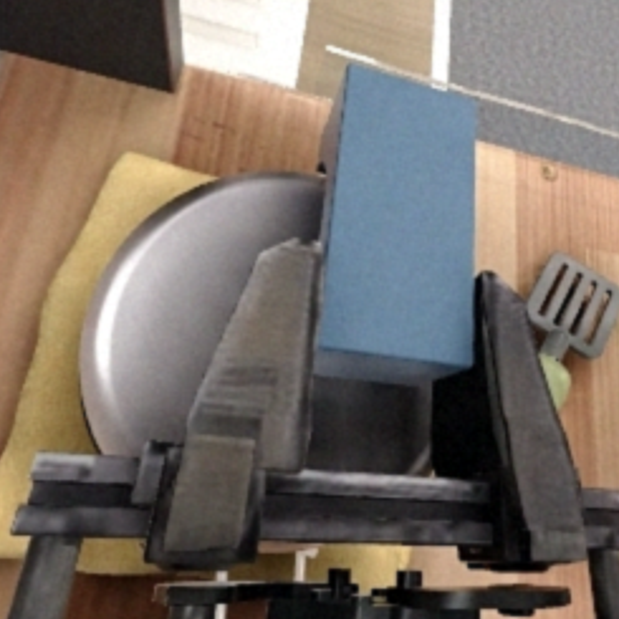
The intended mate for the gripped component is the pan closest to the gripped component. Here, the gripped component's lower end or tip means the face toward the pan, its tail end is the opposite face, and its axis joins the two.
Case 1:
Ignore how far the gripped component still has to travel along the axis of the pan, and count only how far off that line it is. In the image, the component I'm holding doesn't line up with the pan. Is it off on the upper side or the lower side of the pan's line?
upper

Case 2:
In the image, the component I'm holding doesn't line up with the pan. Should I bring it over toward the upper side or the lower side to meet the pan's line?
lower

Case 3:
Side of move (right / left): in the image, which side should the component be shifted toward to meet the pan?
Left
